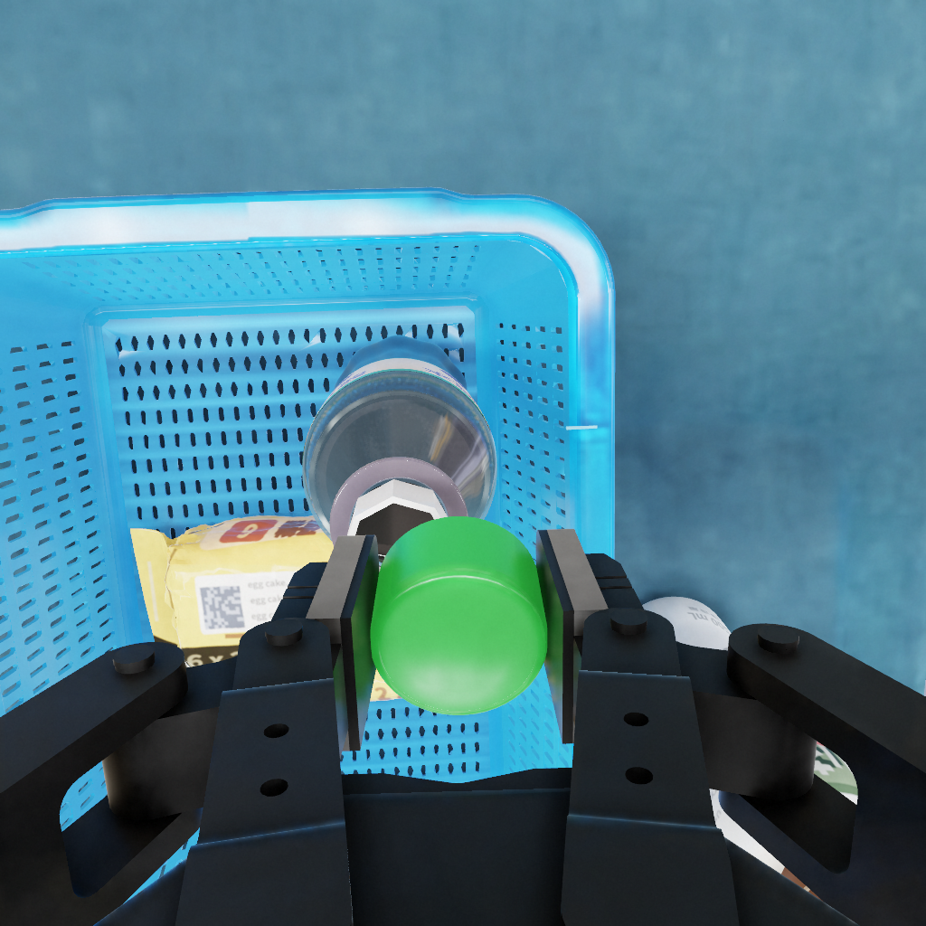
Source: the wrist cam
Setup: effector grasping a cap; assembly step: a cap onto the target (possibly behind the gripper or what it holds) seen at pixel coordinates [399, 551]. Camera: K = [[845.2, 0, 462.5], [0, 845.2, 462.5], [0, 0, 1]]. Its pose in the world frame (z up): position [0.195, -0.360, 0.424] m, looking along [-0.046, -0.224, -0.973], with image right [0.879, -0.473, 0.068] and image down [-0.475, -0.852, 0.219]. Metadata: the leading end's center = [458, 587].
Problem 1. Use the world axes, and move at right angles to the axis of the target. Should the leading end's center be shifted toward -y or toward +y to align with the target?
+y

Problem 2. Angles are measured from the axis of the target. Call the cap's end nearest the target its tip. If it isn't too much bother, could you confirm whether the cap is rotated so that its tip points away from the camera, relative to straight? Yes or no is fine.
No

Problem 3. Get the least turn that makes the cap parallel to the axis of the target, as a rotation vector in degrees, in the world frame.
[-8, 8, 0]

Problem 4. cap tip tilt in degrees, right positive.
4

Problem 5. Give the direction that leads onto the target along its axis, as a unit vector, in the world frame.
[0.00, 0.00, -1.00]

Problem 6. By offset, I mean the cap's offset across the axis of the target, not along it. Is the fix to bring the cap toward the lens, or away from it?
Away from the lens, 1.6 mm.

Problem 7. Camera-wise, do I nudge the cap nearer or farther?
farther

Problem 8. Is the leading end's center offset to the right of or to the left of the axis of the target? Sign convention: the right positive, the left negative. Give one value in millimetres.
11.6

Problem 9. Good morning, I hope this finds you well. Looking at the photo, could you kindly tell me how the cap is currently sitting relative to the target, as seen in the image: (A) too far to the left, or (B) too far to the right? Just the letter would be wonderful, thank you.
B

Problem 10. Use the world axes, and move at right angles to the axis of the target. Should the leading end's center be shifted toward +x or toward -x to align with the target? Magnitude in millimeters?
-x, 11.2 mm

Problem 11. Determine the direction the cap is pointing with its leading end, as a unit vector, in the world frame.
[0.14, 0.14, -0.98]

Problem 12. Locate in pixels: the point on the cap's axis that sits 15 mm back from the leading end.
[458, 634]

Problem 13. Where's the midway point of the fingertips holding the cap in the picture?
[458, 594]

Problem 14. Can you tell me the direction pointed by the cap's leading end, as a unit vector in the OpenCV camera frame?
[-0.01, -0.40, 0.92]

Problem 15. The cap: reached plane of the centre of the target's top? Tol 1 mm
No

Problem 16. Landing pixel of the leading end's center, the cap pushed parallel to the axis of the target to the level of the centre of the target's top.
[450, 540]

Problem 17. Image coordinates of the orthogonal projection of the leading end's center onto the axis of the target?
[398, 601]
